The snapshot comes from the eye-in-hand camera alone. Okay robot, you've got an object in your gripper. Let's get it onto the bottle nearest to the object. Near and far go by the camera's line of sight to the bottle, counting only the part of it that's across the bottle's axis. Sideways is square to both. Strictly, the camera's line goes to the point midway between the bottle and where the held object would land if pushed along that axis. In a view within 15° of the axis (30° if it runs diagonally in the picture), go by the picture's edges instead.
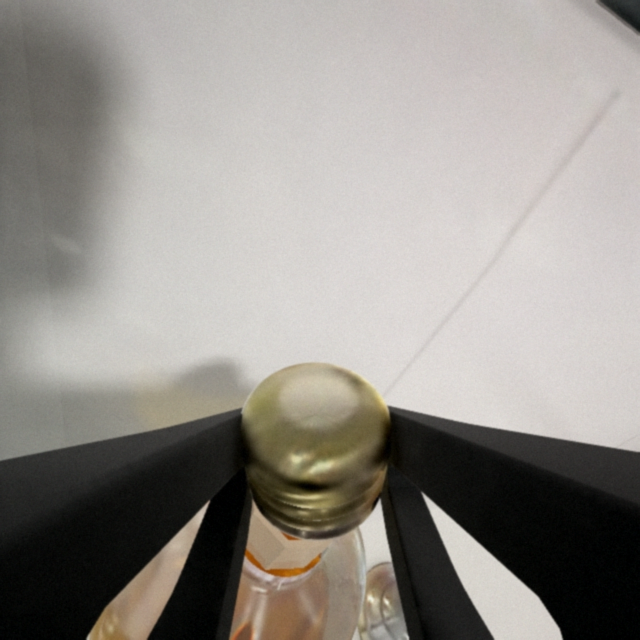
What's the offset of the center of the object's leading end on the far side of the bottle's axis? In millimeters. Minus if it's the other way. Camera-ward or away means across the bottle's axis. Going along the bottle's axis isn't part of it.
2

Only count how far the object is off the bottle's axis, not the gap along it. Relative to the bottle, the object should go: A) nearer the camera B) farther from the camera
A

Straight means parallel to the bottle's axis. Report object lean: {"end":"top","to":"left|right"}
{"end":"top","to":"left"}

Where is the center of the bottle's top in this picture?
[302, 492]

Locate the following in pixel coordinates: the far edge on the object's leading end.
[349, 419]

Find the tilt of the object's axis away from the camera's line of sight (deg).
28°

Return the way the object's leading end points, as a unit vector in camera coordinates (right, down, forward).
[-0.03, 0.76, 0.65]

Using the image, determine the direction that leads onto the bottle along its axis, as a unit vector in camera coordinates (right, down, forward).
[-0.37, 0.70, 0.61]

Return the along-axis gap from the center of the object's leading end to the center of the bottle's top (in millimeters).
8 mm

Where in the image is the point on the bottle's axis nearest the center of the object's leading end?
[314, 477]

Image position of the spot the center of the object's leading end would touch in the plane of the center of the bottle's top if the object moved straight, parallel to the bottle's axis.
[304, 482]

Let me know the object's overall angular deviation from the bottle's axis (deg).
20°
